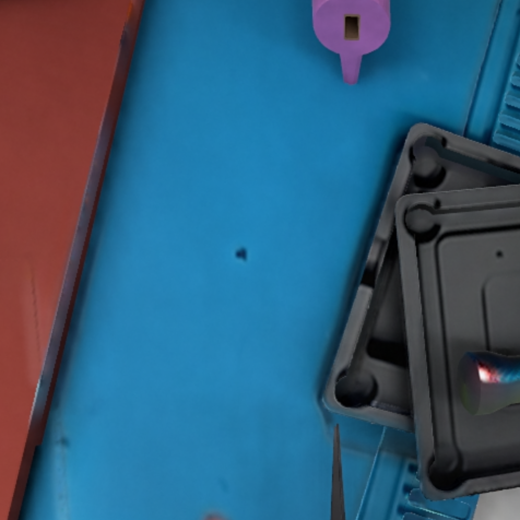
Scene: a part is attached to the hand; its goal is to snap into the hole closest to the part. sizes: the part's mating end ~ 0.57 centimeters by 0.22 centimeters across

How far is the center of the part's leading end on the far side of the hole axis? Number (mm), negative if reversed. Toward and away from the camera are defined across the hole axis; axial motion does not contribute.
2
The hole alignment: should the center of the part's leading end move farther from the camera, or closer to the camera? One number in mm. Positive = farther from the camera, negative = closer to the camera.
-2
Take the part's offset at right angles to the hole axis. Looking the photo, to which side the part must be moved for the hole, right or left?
Right
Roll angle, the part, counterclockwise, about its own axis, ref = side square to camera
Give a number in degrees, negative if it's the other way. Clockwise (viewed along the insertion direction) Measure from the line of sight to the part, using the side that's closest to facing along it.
7
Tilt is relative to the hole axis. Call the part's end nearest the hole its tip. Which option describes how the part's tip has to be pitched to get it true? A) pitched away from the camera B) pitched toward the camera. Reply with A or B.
A
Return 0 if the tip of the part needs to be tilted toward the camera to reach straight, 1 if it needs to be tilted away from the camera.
1
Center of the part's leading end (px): [336, 425]
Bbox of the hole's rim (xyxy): [345, 16, 358, 38]
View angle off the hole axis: 51 degrees
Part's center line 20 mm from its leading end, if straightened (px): [338, 502]
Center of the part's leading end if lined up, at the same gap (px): [363, 424]
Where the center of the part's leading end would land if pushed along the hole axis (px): [325, 31]
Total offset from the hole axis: 7 mm
